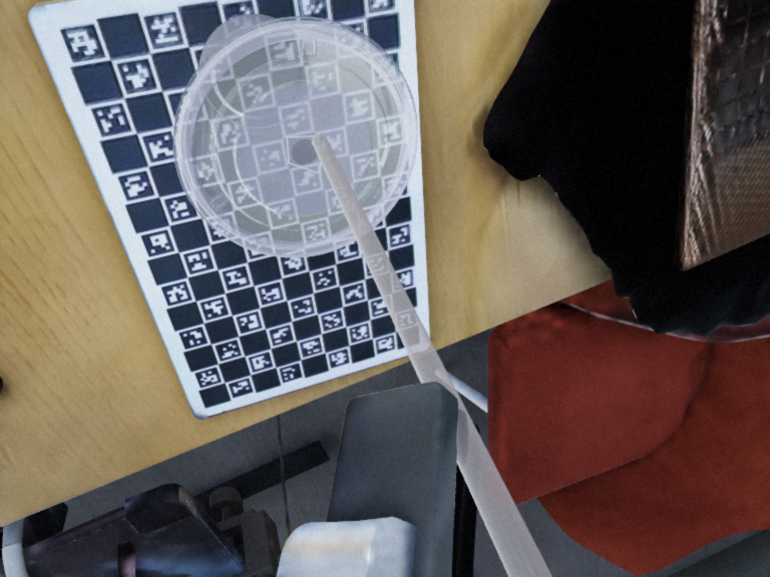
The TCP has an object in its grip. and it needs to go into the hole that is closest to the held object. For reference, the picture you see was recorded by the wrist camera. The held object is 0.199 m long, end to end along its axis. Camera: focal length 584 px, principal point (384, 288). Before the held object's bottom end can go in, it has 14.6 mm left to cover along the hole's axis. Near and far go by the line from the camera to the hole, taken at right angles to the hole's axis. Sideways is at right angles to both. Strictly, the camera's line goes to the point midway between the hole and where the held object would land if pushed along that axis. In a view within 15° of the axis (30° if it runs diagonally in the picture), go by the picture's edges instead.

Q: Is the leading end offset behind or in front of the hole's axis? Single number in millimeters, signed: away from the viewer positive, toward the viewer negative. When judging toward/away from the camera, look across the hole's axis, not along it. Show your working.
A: Leading end at (319, 141), hole at (309, 153)
Gap along the axis ≈ 14.6 mm
Pushed straight in, it lands at (311, 128)
Its miss has a component of 19.4 px toward the viewer
Scale that way ≈ 2.35 px/mm
Offset = 19.4 / 2.35 = 8.3 mm
Final answer: -8.3

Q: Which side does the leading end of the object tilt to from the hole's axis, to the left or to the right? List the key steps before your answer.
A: Leading end at (319, 141)
50 mm back along its center line: (347, 199)
If it were straight, that would be at (355, 196)
The difference has a component of 8.1 px to the left
At about 3.17 px/mm, that's 8.1 / 3.17 = 2.6 mm
Its rear end leans asin(2.6 / 50) = 3° that way, so its leading end points to the right
Final answer: right
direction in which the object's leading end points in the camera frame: [-0.26, -0.56, 0.78]
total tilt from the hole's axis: 3 deg
